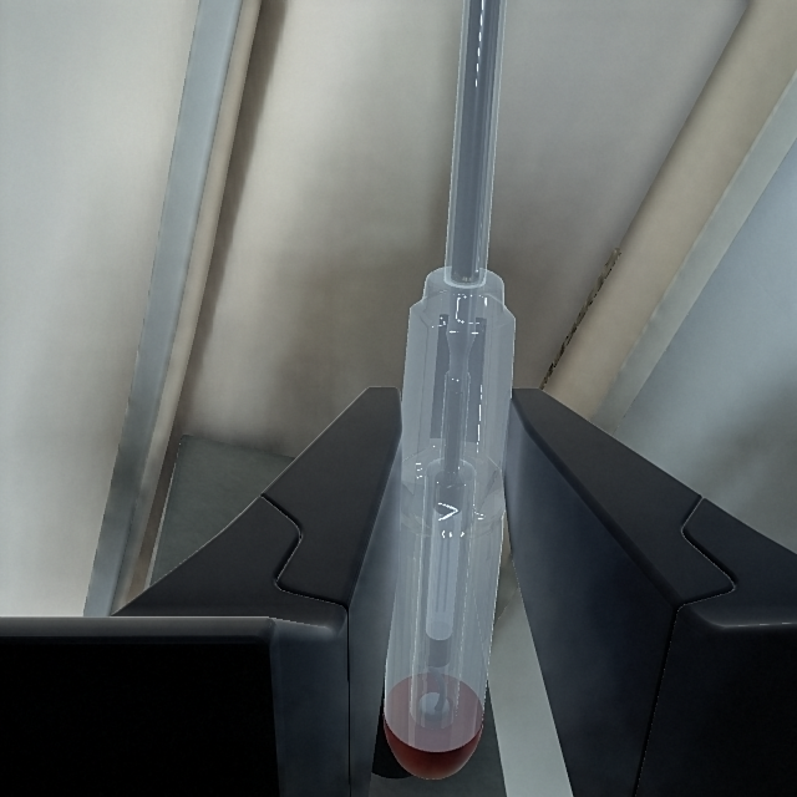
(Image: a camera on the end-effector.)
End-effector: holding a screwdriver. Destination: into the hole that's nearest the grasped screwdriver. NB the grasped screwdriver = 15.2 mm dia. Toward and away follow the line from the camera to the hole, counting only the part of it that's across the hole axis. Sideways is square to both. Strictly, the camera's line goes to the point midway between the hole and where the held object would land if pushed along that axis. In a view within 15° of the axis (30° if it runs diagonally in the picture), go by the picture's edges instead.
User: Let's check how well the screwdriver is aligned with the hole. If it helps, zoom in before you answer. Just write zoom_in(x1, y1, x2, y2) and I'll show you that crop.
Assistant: zoom_in(220, 347, 670, 797)
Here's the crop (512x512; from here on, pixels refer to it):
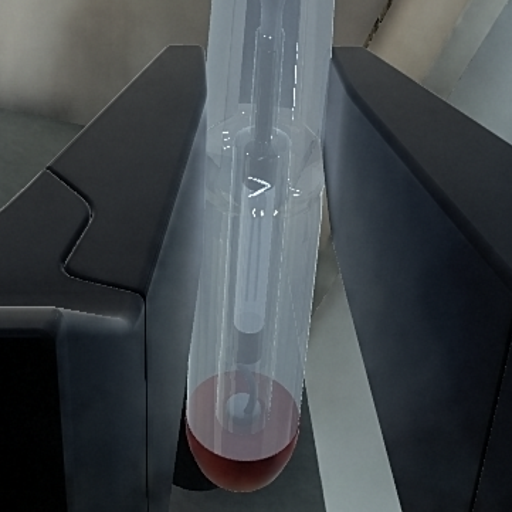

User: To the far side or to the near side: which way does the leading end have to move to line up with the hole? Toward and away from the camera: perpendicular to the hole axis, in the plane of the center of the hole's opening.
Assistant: far side

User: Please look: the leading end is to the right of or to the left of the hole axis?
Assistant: right

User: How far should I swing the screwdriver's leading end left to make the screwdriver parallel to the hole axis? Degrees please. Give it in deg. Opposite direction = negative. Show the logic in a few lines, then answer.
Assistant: Leading end at x=239, y=457
50 mm back along its center line: x=261, y=155
If it were straight, that would be at x=397, y=207
The difference has a component of 143.1 px left
At about 9.18 px/mm, that's 143.1 / 9.18 = 15.6 mm
Its rear end leans asin(15.6 / 50) = 18° that way, so its leading end points right
Final answer: 18
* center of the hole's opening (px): x=190, y=440
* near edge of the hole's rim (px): x=166, y=480
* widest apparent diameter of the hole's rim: 108 px
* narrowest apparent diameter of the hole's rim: 88 px
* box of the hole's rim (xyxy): [140, 394, 240, 491]
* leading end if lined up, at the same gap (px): x=223, y=383
